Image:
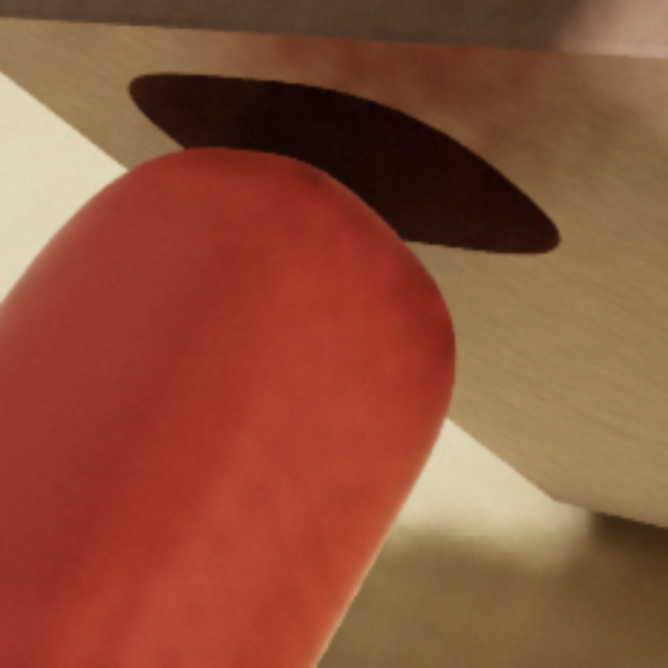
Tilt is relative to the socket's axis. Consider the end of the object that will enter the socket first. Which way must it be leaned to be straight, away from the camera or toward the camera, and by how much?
Toward the camera, 2.2°
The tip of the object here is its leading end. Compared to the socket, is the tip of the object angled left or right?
Right.
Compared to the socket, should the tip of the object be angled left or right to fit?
Left.
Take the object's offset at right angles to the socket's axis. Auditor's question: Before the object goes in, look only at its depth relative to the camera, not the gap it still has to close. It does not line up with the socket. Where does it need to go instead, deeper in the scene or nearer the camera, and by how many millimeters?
Deeper in the scene, 1.9 mm
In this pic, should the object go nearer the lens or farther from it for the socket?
Farther
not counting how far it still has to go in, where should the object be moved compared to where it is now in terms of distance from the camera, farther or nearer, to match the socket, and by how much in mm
farther, 1.9 mm
